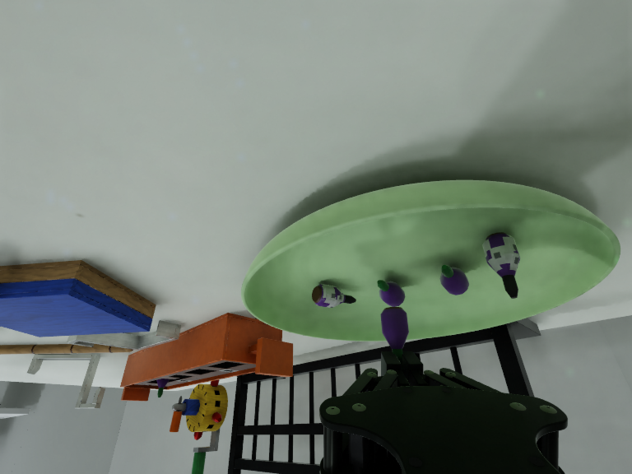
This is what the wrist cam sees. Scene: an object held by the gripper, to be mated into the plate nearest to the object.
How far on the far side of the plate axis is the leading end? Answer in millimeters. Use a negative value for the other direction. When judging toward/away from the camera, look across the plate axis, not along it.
1
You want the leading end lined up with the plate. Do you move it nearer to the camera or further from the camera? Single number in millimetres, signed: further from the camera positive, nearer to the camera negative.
-1
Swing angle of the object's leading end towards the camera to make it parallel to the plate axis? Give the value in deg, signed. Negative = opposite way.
-7.3
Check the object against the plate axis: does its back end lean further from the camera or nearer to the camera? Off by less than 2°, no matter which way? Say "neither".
further
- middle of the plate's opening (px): (409,303)
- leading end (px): (393,308)
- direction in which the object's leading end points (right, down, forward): [-0.01, -0.92, 0.39]
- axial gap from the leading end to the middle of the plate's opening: 2 mm
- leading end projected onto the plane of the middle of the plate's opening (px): (392,305)
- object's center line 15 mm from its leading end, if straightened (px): (396,333)
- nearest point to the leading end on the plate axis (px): (409,306)
